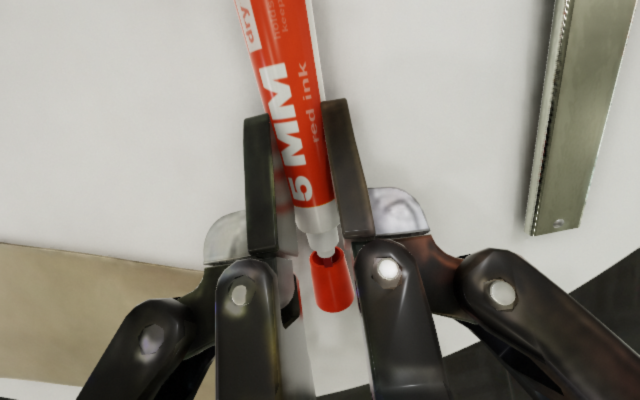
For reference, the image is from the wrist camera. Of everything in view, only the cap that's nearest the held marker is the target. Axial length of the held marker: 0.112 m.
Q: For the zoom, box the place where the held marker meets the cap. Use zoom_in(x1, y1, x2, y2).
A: zoom_in(260, 190, 390, 320)
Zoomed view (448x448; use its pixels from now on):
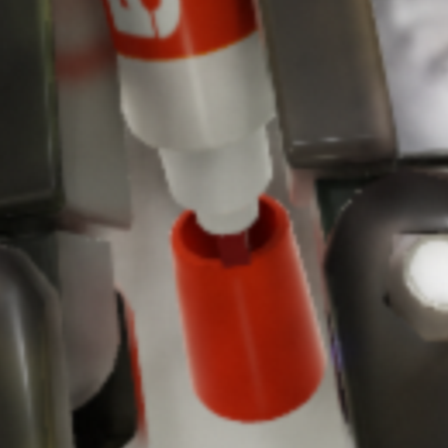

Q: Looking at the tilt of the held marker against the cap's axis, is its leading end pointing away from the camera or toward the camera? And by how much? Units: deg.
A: away, 3 degrees

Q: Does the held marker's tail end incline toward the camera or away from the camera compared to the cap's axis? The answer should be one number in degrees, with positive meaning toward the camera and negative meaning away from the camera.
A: 3

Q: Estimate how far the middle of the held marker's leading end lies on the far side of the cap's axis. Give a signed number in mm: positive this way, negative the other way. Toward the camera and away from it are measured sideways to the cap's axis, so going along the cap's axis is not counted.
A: -6

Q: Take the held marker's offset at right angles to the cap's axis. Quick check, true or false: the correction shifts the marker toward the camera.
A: False

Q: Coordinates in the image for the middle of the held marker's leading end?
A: [236, 257]

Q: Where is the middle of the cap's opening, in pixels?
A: [228, 226]

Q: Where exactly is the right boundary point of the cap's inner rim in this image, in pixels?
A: [277, 215]

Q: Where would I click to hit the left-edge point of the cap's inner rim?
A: [180, 236]

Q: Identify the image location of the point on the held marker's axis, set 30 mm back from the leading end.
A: [187, 27]

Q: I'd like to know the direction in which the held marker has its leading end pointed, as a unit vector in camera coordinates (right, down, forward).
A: [0.17, 0.87, 0.46]

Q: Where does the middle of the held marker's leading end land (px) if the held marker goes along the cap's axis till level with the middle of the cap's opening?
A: [236, 259]
